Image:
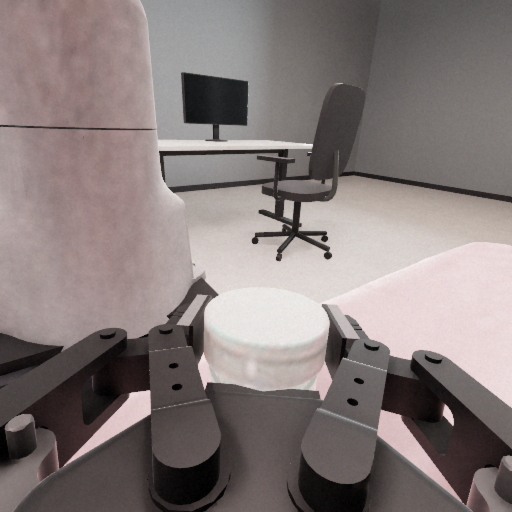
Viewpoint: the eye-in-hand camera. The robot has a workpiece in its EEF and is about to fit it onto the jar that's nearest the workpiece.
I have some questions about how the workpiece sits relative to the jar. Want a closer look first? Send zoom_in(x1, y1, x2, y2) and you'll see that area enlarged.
zoom_in(190, 250, 370, 430)
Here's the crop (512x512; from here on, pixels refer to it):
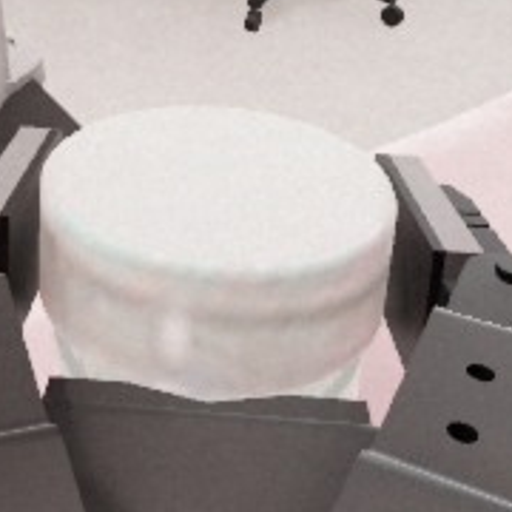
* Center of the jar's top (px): [209, 309]
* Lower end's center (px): [210, 280]
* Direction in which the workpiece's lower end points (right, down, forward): [-0.06, 0.96, 0.28]
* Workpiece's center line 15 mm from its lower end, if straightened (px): [215, 204]
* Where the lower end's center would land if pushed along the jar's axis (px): [209, 306]
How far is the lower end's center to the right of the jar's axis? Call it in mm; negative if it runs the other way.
0.0
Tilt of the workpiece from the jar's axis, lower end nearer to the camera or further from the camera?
Nearer
